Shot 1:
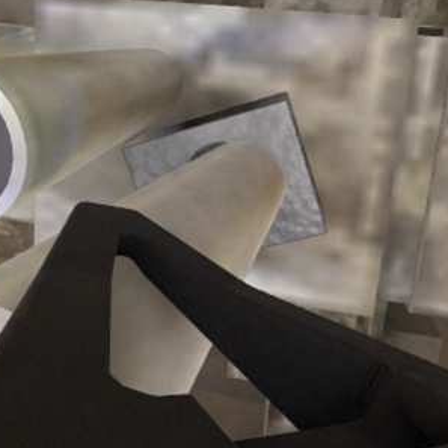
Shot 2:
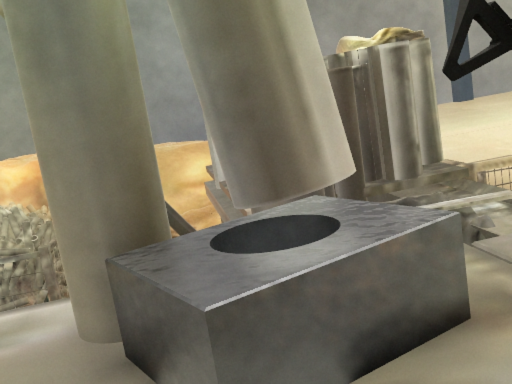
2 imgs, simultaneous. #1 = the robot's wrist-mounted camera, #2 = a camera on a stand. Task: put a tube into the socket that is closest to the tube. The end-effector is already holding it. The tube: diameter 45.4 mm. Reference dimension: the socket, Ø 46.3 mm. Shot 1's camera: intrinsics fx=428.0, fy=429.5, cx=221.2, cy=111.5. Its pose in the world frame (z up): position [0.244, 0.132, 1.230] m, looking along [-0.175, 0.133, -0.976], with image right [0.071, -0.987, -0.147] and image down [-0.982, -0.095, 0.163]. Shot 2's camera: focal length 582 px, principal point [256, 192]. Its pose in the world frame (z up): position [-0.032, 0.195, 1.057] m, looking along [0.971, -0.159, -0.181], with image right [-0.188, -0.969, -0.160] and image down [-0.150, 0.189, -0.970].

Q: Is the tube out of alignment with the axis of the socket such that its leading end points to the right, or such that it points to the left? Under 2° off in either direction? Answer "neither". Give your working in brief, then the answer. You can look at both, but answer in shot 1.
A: Leading end at [241, 184]
50 mm back along its center line: [213, 213]
If it were straight, that would be at [228, 225]
The difference has a component of 18.5 px to the left
At about 2.47 px/mm, that's 18.5 / 2.47 = 7.5 mm
Its tail end leans asin(7.5 / 50) = 9° that way, so its leading end points to the right
Answer: Right

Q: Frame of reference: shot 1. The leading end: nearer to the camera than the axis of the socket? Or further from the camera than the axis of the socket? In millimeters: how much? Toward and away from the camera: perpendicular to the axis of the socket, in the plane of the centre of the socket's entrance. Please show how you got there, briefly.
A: Shot 1: leading end at [241, 184], socket at [224, 182]
Shot 2: leading end at [294, 187], socket at [274, 232]
Let g be the gap along the axis, d the offset away from shot 1's camera, and s the offset to the right in shot 1
s ≈ 9.0 mm
In shot 1 it looks -2.7 mm out along the axis: 0.35 g + 0.94 d - 0.05 s = -2.7
In shot 2 it looks 14.7 mm out along the axis: 0.97 g - 0.25 d - 0.02 s = 14.7
Solving: g = 13.4 mm, d = -7.4 mm
Answer: Nearer, 7.4 mm

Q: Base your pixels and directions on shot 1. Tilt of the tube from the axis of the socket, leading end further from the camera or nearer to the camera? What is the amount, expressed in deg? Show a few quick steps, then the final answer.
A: Leading end at [241, 184]
50 mm back along its center line: [213, 213]
If it were straight, that would be at [228, 225]
The difference has a component of 4.5 px nearer to the camera
At about 2.3 px/mm, that's 4.5 / 2.3 = 2.0 mm
Its tail end leans asin(2.0 / 50) = 2° that way, so its leading end points further from the camera
Answer: Further, 2°
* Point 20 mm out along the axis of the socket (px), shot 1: [218, 195]
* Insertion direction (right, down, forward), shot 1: [0.15, -0.16, 0.98]
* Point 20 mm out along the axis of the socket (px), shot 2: [265, 177]
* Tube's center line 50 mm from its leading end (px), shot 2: [252, 52]
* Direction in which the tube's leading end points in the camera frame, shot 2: [0.30, 0.95, 0.12]
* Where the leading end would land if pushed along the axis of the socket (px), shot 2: [299, 223]
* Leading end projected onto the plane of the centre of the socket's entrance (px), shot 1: [243, 176]

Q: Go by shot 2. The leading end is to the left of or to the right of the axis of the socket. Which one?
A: Right

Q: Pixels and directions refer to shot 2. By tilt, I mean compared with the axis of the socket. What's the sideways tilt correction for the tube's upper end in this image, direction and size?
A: Right, 8°
